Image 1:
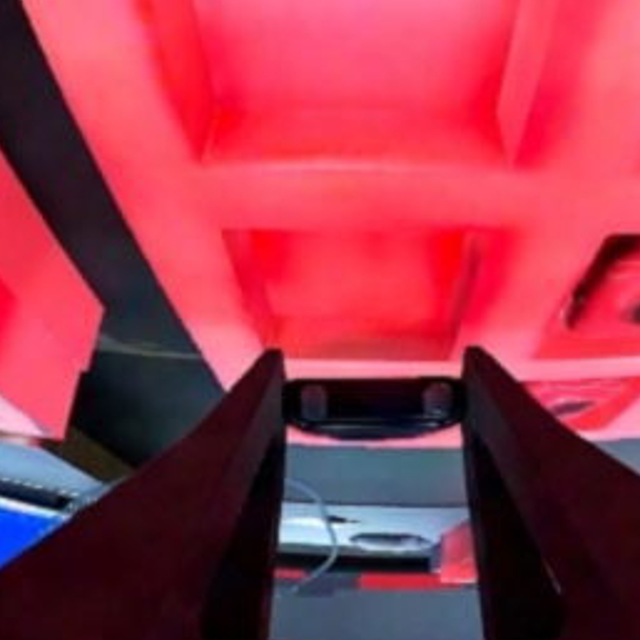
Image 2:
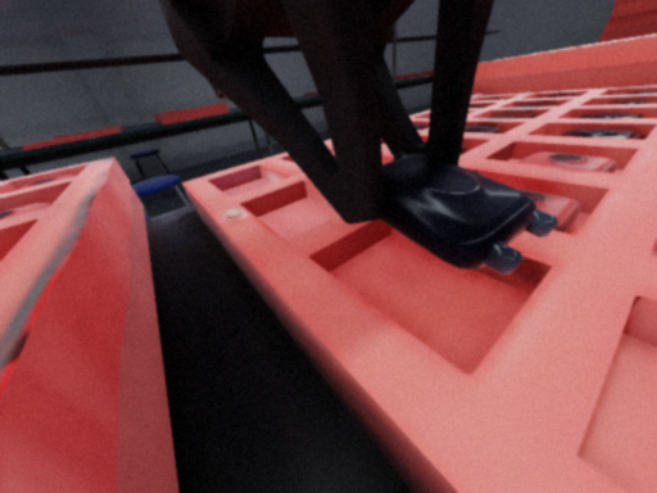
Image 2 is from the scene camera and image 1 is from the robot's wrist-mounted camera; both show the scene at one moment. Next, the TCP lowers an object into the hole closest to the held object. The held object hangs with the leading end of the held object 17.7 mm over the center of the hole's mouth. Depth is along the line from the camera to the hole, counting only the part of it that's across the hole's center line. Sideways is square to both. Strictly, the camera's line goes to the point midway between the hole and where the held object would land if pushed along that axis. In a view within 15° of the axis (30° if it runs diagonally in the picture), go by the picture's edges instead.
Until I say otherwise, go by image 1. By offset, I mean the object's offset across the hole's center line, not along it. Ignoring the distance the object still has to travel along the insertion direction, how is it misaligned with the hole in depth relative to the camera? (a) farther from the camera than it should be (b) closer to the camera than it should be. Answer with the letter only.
a

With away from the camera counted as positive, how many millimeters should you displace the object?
-2 mm

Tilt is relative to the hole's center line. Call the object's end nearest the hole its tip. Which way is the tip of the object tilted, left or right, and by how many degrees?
Left, 2 degrees

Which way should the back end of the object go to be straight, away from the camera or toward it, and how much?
Toward the camera, 13 degrees.

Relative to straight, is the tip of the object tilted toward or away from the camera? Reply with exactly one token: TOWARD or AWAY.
TOWARD

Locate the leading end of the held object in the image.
(372, 389)

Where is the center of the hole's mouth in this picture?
(355, 308)

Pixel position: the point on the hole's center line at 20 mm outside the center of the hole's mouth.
(352, 395)

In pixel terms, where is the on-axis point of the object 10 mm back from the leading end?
(373, 437)

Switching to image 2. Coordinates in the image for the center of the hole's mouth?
(414, 261)

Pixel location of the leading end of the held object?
(433, 211)

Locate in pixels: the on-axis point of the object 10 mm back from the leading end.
(445, 180)

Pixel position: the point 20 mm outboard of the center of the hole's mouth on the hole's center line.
(419, 207)

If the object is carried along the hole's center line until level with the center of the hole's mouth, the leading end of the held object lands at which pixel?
(427, 258)

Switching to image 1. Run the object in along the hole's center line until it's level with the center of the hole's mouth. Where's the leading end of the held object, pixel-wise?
(374, 313)
